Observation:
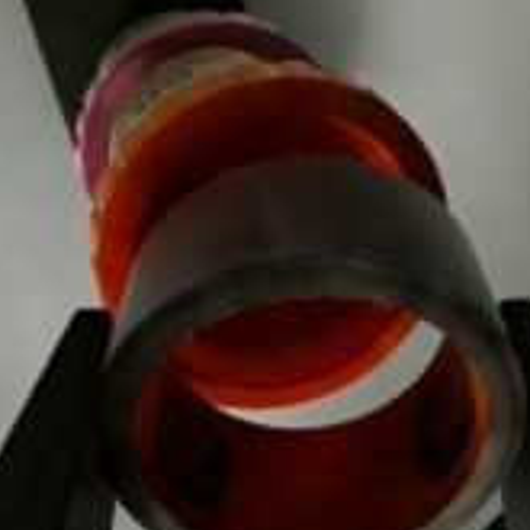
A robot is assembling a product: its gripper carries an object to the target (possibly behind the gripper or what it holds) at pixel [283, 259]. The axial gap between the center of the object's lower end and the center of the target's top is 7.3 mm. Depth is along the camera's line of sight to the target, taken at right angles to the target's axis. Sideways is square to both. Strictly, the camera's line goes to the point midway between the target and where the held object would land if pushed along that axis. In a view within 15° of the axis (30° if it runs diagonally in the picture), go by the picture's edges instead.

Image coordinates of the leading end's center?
[304, 317]
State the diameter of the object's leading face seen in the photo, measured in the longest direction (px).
357 px
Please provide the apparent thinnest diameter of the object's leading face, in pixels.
293 px
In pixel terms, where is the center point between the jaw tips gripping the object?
[296, 325]
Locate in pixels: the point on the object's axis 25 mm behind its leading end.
[314, 442]
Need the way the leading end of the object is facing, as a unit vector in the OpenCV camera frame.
[-0.03, -0.26, 0.97]
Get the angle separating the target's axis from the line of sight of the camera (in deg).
28.9°
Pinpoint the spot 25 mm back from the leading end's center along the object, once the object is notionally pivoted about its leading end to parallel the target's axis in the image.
[373, 422]
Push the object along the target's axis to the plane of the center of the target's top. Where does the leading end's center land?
[289, 292]
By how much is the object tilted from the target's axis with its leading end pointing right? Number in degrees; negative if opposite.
+14.7
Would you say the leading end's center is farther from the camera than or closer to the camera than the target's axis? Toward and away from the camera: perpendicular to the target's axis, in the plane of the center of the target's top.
Farther
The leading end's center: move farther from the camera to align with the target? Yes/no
No
